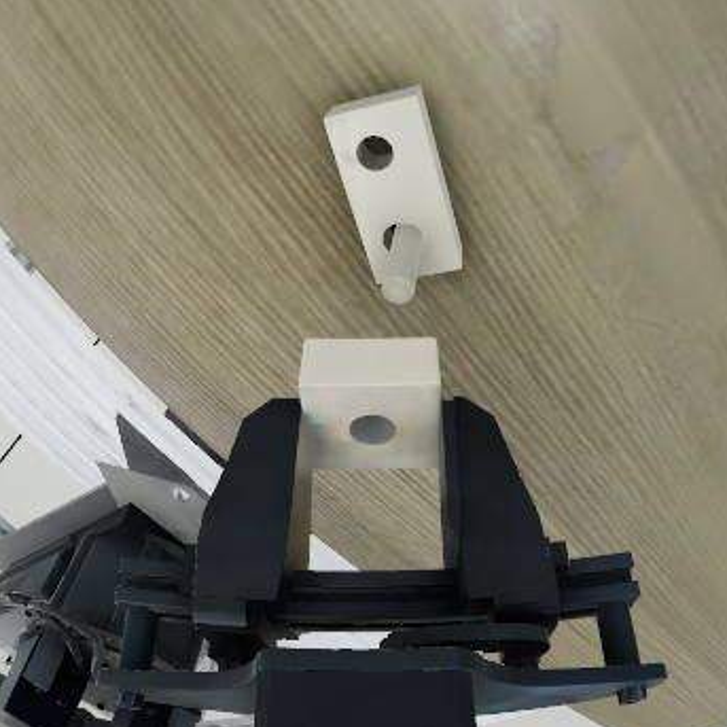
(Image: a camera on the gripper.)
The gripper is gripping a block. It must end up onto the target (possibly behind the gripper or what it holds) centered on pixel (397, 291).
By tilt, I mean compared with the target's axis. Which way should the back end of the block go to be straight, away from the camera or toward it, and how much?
Toward the camera, 5 degrees.
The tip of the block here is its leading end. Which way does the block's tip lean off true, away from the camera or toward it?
Toward
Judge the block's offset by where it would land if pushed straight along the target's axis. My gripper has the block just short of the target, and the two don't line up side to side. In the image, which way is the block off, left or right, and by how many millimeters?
Left, 1.8 mm
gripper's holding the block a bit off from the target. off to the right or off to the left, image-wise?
to the left
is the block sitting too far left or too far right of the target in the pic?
too far left
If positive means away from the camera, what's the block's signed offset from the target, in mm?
+5.9 mm
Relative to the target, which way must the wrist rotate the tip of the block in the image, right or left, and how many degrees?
Right, 7 degrees
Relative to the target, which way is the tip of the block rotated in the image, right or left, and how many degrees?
Left, 7 degrees
